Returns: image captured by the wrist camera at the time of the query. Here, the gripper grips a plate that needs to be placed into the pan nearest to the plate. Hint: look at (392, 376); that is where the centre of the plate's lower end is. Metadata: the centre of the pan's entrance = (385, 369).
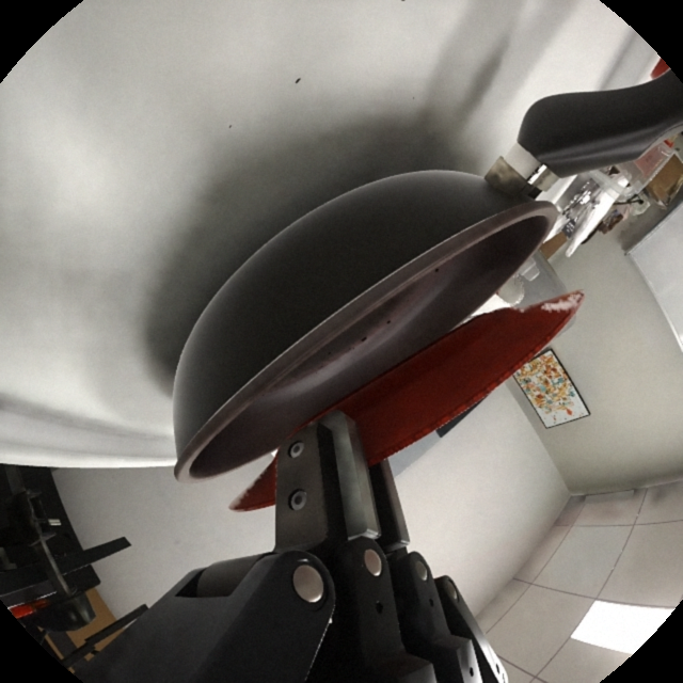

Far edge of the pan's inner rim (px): (391, 377)
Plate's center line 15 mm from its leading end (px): (403, 394)
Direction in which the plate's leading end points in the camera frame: [-0.50, -0.84, 0.23]
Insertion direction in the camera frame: [-0.55, -0.79, 0.25]
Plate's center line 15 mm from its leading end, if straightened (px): (405, 394)
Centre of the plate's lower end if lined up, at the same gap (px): (391, 378)
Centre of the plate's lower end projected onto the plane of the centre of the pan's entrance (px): (385, 367)
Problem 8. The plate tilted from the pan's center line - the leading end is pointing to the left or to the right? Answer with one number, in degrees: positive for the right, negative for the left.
4
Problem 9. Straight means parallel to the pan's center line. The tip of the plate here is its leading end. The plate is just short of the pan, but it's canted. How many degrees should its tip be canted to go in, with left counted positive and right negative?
+4°
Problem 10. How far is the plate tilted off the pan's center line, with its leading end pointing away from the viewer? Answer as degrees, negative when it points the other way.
0
